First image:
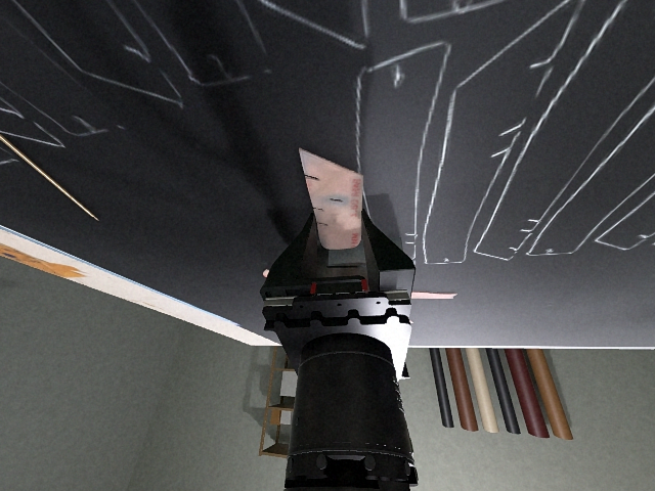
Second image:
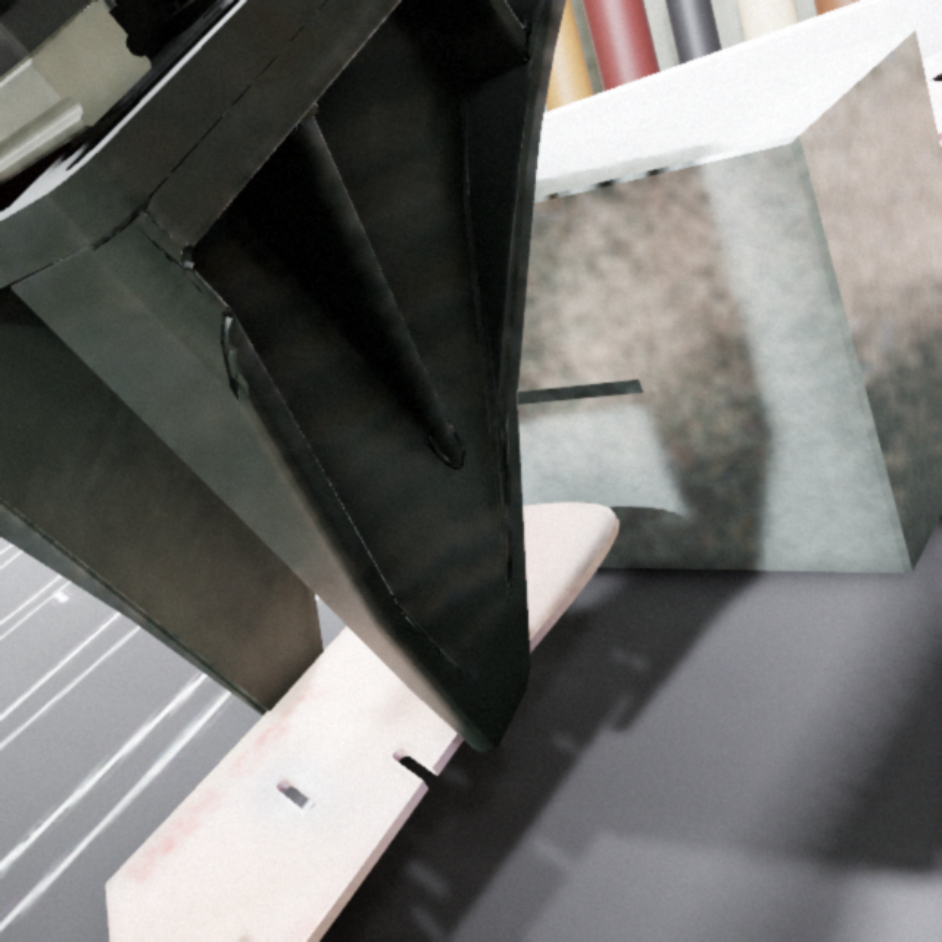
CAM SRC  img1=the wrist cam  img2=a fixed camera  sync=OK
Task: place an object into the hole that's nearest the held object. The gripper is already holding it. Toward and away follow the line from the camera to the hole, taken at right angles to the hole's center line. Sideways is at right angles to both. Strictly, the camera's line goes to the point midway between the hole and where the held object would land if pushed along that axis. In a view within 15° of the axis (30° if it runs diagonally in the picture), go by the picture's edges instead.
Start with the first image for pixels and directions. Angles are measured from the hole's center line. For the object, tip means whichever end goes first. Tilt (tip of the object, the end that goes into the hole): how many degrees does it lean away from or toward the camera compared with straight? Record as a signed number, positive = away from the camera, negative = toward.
-4.7°
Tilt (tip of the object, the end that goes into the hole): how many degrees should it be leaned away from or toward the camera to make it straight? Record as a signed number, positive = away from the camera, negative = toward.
4.7°
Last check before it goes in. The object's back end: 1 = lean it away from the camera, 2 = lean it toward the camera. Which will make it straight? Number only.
2
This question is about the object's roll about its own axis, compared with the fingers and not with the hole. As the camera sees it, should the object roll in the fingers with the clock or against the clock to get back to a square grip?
against the clock
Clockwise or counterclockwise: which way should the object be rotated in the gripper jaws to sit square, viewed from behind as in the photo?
Counterclockwise
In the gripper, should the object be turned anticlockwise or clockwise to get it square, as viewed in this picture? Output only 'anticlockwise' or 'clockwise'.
anticlockwise
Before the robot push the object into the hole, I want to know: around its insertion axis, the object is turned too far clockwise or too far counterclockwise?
Too far counterclockwise
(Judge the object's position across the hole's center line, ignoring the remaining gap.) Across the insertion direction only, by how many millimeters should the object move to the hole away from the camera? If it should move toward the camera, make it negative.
-14.5 mm
